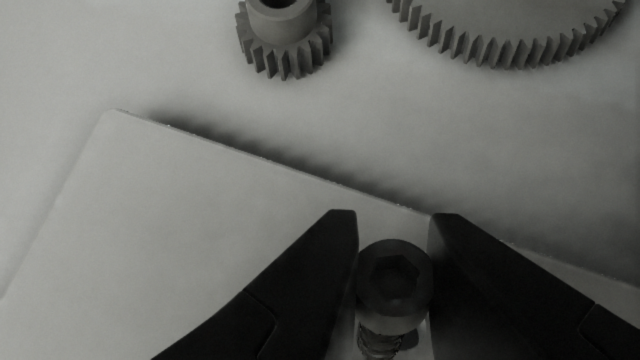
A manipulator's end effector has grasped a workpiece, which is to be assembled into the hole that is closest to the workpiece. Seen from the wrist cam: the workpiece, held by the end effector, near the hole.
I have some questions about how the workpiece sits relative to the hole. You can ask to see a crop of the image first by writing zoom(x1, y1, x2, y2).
zoom(290, 190, 460, 360)
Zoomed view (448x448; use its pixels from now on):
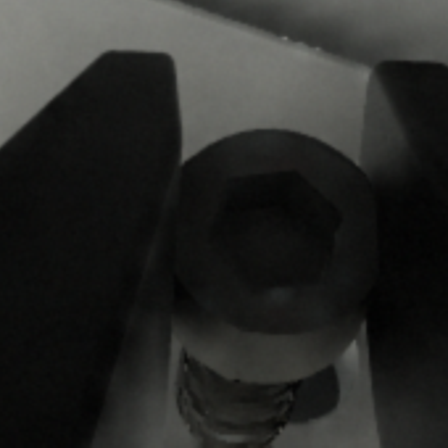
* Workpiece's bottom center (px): [233, 395]
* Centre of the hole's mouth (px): [293, 357]
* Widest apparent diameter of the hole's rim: 128 px
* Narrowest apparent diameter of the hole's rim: 122 px
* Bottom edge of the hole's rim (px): [296, 421]
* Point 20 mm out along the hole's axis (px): [315, 299]
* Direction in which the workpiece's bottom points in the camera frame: [-0.01, 0.51, 0.86]

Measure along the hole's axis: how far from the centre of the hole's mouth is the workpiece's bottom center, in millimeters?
Hard to tell from nearly end-on: probably 0 to 13 mm. A side view would help.
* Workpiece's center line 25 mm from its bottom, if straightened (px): [250, 323]
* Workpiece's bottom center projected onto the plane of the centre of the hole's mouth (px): [229, 413]

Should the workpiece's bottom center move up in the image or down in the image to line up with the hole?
Up

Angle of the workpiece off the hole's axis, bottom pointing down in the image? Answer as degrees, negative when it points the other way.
9

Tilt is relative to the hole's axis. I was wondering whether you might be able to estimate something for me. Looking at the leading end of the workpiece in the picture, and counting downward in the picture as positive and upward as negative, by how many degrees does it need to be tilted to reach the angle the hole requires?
-9°

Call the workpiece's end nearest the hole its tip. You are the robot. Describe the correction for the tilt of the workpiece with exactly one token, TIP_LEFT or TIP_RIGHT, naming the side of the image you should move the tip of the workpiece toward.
TIP_RIGHT

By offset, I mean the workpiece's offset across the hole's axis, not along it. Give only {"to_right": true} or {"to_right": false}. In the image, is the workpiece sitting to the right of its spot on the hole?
{"to_right": false}

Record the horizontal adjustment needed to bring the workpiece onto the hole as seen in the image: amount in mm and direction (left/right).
4.7 mm right
